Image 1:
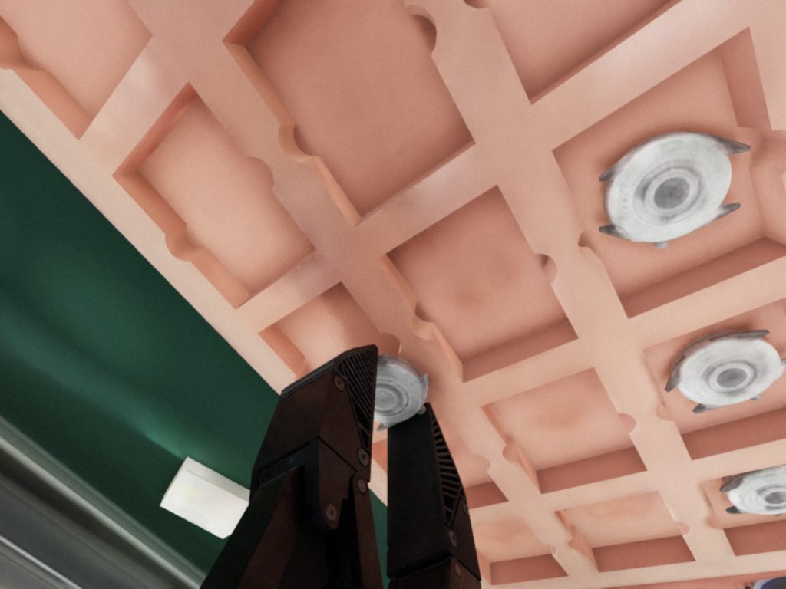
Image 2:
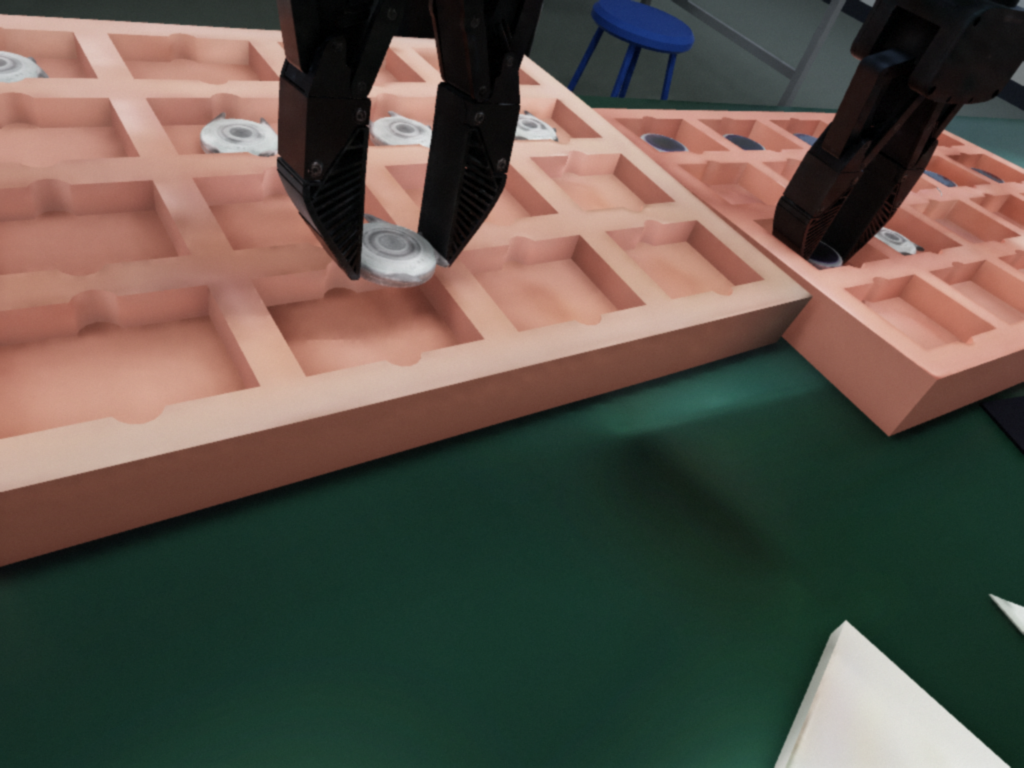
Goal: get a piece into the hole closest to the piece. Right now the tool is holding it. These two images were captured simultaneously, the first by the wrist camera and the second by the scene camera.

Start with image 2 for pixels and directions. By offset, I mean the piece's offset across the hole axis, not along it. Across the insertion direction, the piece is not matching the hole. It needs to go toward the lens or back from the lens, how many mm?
Toward the lens, 24.0 mm.
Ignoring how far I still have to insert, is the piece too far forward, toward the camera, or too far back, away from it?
It's too far back.
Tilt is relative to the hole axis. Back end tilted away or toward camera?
away
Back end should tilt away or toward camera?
toward
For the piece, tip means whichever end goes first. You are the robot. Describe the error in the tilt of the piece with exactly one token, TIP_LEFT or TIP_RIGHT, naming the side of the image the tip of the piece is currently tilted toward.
TIP_LEFT
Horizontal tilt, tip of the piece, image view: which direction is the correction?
Right
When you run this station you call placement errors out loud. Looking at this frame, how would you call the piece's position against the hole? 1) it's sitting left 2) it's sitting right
2
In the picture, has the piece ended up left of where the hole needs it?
No
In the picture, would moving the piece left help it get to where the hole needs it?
Yes
